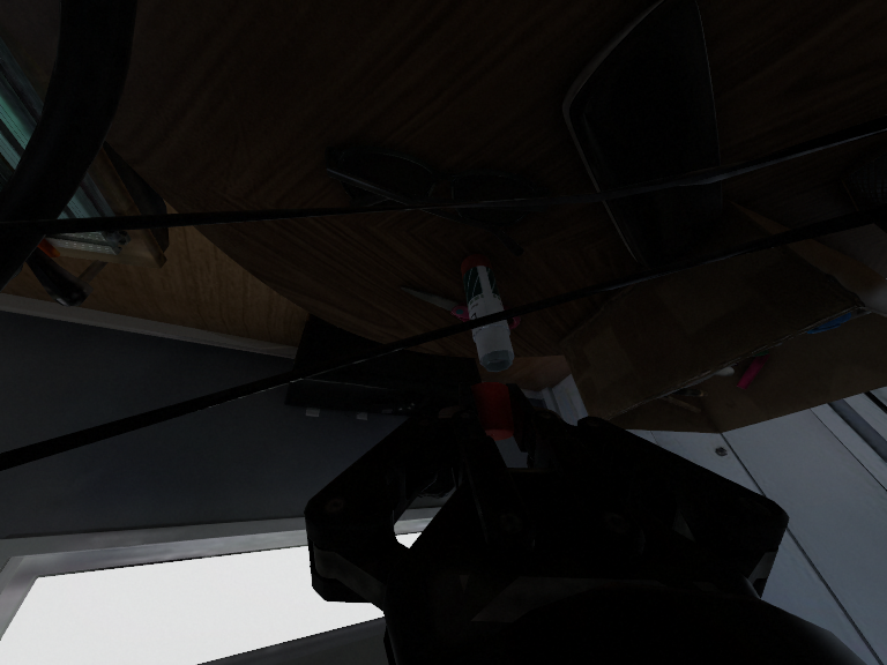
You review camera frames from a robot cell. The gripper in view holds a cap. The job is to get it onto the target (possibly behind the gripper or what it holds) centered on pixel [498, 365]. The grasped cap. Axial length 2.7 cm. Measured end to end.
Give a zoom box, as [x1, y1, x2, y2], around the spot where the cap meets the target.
[430, 340, 560, 470]
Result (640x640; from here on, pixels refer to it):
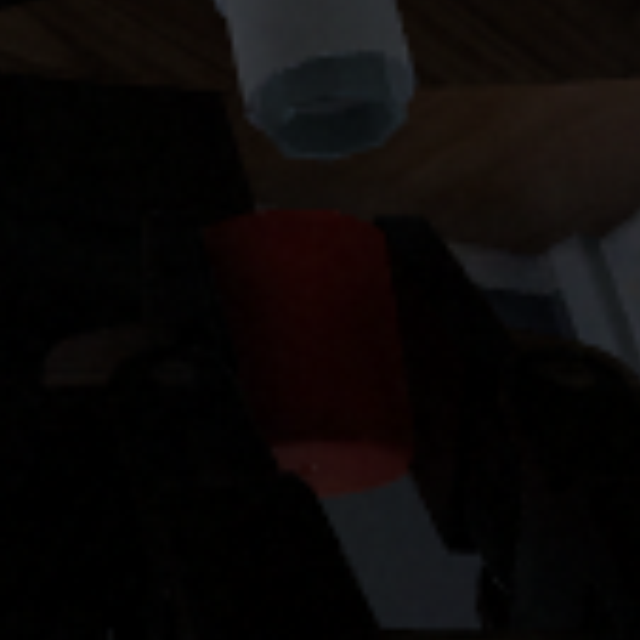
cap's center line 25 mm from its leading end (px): (304, 458)

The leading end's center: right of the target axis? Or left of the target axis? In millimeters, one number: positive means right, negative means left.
-10.1

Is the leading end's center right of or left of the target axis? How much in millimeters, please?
left, 10.1 mm
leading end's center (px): (283, 254)
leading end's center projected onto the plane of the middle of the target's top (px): (259, 128)
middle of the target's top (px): (336, 126)

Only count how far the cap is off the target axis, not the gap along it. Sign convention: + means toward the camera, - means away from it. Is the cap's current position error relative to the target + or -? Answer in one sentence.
The error is +.

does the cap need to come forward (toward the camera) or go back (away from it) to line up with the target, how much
back, 3.5 mm
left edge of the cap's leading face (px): (179, 264)
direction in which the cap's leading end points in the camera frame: [0.00, -0.81, 0.59]
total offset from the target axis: 10.6 mm
